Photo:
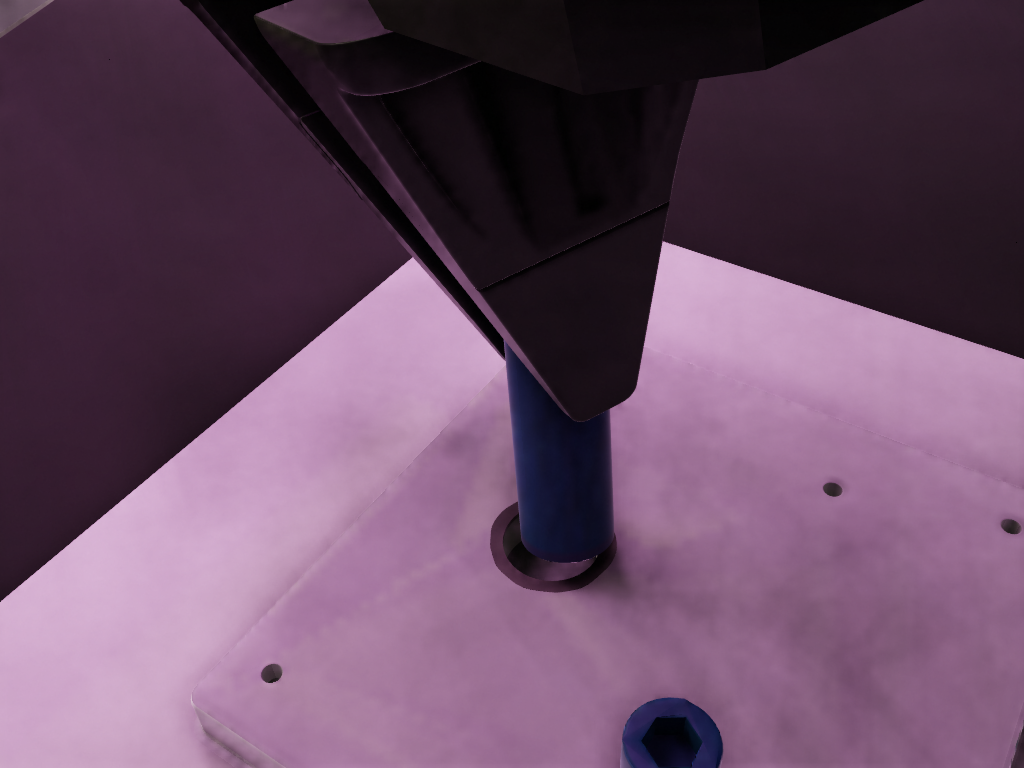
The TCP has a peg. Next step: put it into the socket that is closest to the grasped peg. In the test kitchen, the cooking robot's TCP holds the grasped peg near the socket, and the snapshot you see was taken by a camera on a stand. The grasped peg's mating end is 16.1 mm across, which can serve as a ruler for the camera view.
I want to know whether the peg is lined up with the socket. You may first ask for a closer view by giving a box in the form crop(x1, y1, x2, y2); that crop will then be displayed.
crop(460, 380, 740, 660)
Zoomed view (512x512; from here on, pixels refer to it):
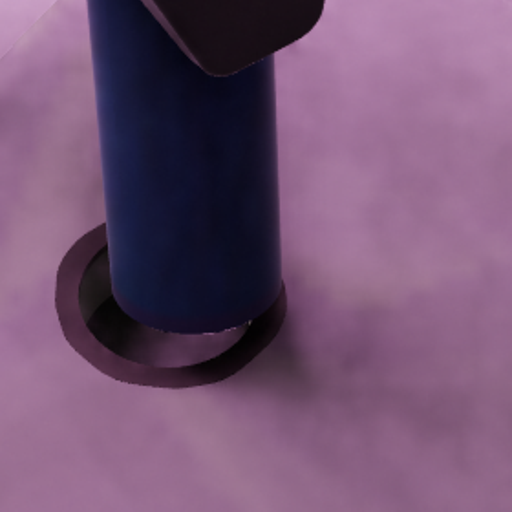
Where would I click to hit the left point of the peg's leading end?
(111, 287)
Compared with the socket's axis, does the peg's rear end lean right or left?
Left
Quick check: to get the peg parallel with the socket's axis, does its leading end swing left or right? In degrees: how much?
3° left
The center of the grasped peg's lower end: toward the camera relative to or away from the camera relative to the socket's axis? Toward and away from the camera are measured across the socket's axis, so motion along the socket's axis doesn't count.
Toward
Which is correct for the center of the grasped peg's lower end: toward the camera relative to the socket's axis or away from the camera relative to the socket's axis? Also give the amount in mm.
0.9 mm toward
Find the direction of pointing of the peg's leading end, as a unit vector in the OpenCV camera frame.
[0.08, 0.88, 0.47]
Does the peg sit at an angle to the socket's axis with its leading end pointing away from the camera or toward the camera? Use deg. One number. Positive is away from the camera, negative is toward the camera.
-14
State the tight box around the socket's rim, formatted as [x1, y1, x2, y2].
[78, 225, 257, 367]
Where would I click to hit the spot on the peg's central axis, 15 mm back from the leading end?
(188, 150)
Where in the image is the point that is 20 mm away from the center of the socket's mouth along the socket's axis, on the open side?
(167, 151)
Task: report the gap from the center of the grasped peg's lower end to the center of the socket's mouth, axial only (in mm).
2.6
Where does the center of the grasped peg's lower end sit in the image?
(196, 284)
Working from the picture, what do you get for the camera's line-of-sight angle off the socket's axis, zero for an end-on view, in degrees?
38
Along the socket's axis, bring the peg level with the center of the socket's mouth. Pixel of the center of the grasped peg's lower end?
(196, 302)
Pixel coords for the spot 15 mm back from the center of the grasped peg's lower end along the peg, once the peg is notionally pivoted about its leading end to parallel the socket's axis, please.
(198, 177)
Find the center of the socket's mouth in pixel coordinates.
(167, 293)
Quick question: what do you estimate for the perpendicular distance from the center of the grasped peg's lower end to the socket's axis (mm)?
2.9
